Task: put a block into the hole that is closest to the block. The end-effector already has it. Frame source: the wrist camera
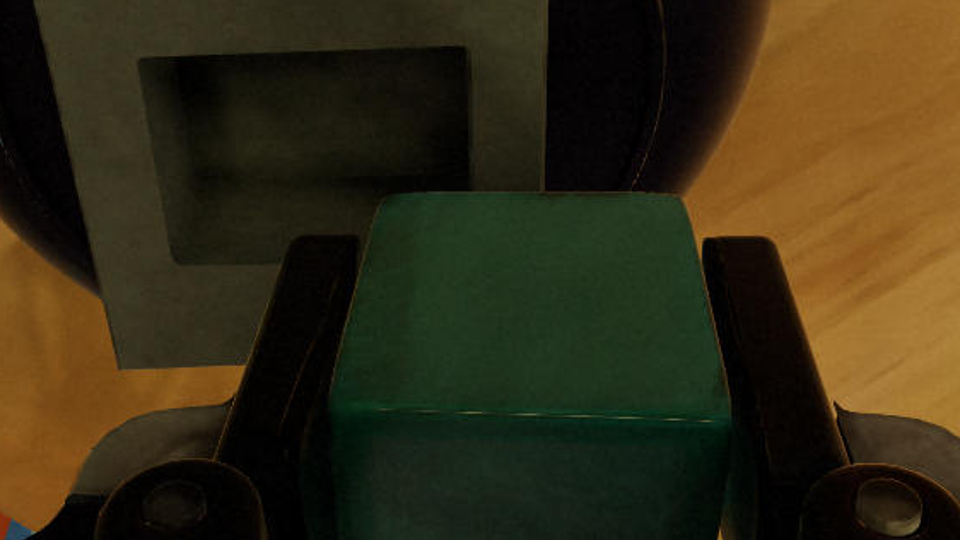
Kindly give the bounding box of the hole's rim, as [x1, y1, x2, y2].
[134, 45, 476, 268]
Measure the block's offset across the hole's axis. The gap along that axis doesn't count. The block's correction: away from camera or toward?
Toward the camera.
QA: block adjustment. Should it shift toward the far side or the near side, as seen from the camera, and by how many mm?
Near side, 1.3 mm
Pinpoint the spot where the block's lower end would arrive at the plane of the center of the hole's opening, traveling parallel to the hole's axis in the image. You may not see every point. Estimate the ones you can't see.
[517, 167]
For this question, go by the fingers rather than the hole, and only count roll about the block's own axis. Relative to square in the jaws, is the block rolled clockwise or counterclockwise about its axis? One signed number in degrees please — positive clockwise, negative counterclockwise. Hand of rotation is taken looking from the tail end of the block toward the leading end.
0.8
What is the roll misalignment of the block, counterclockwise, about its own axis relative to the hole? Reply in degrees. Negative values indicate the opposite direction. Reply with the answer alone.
0.4
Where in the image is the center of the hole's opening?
[315, 162]
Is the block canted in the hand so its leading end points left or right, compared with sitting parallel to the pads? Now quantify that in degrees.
Right, 0.8°
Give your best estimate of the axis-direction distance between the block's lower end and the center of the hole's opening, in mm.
23.3 mm
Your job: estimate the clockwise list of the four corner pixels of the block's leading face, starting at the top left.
[377, 183], [694, 188], [676, 372], [390, 365]
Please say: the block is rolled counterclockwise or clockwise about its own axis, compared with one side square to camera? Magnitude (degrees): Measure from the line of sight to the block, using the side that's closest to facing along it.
Counterclockwise, 1.1°
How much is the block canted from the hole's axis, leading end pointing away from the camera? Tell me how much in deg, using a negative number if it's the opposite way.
0.4
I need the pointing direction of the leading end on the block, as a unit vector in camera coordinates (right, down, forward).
[0.05, -0.56, 0.83]
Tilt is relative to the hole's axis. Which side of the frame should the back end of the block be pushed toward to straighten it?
Right
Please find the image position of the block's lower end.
[533, 282]
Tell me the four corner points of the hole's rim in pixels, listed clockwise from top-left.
[134, 56], [472, 45], [476, 256], [173, 268]
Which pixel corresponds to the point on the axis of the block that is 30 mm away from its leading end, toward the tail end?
[526, 486]
